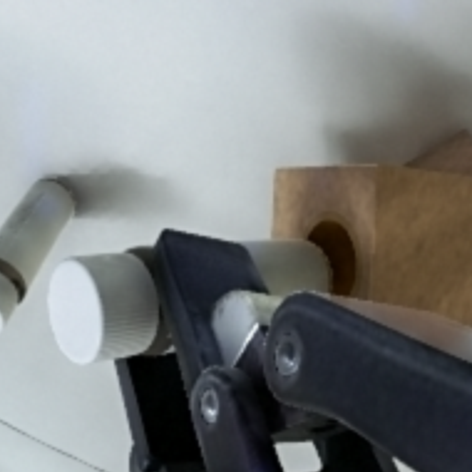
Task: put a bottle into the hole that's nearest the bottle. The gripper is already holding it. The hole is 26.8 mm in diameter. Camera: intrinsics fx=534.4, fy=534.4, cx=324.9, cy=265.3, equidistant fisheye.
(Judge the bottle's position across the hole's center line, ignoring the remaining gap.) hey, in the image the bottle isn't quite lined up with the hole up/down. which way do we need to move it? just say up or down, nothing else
up
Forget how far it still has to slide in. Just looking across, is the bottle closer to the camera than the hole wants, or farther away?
farther away
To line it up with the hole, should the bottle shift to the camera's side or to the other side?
the camera's side
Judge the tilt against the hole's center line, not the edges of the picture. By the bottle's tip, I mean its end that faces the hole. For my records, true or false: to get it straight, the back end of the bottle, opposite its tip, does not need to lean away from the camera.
False
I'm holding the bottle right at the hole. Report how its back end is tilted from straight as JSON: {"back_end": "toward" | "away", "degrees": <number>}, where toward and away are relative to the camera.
{"back_end": "toward", "degrees": 21.4}
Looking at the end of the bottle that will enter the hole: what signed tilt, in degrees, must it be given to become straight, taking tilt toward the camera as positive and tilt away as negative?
21.4°
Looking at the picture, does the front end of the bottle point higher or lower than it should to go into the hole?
higher
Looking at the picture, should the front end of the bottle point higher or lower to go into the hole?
lower
